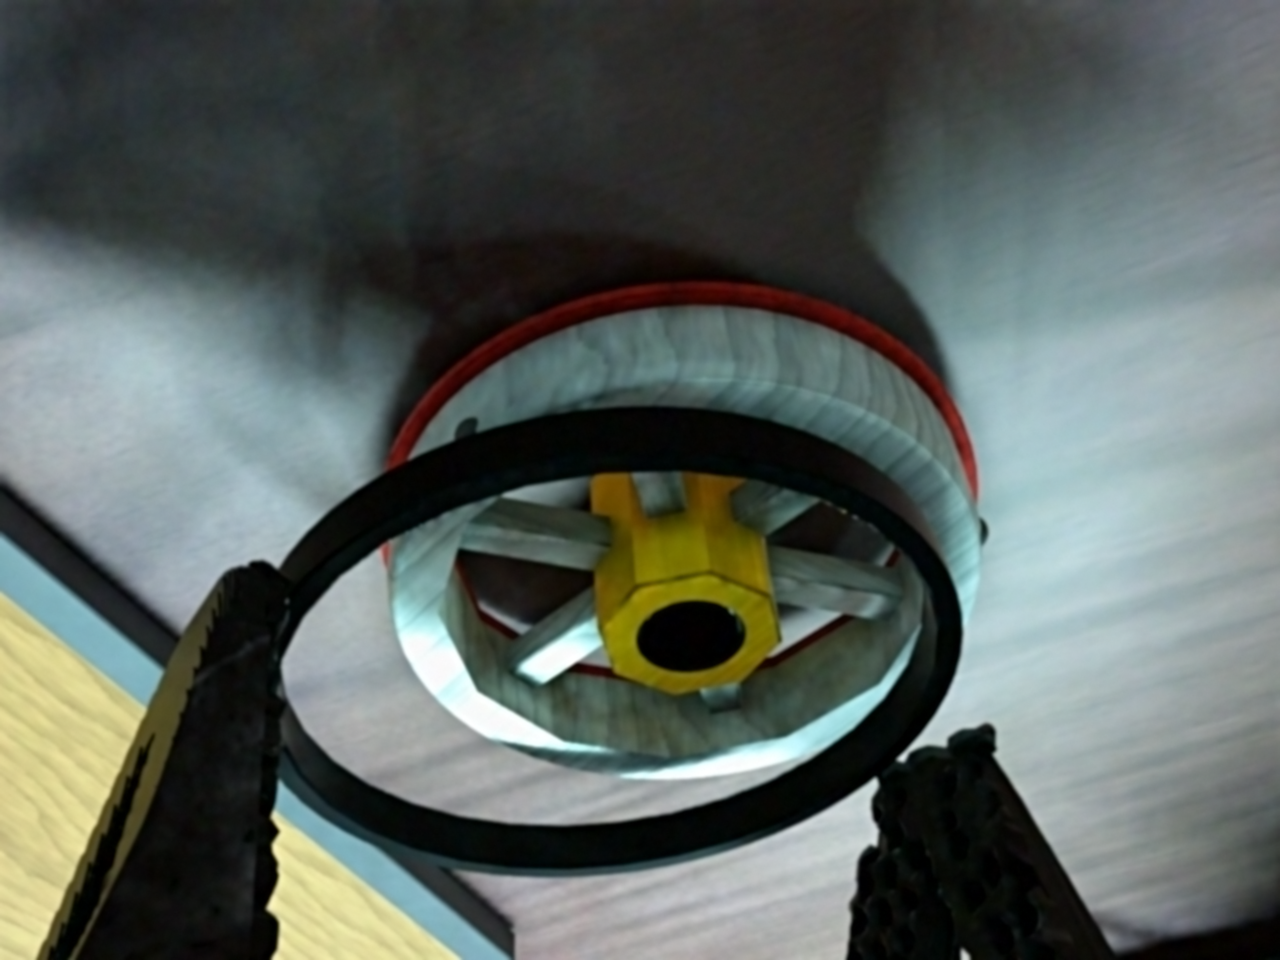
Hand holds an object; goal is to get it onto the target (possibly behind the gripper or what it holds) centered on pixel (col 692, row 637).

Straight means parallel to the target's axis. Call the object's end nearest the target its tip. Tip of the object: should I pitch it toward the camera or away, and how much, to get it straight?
Away, 3.7°

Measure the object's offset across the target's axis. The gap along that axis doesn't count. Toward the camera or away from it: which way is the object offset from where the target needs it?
Toward

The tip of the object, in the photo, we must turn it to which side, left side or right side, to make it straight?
right

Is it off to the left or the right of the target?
left

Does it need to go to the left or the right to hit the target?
right

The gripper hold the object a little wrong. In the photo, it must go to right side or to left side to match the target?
Right side
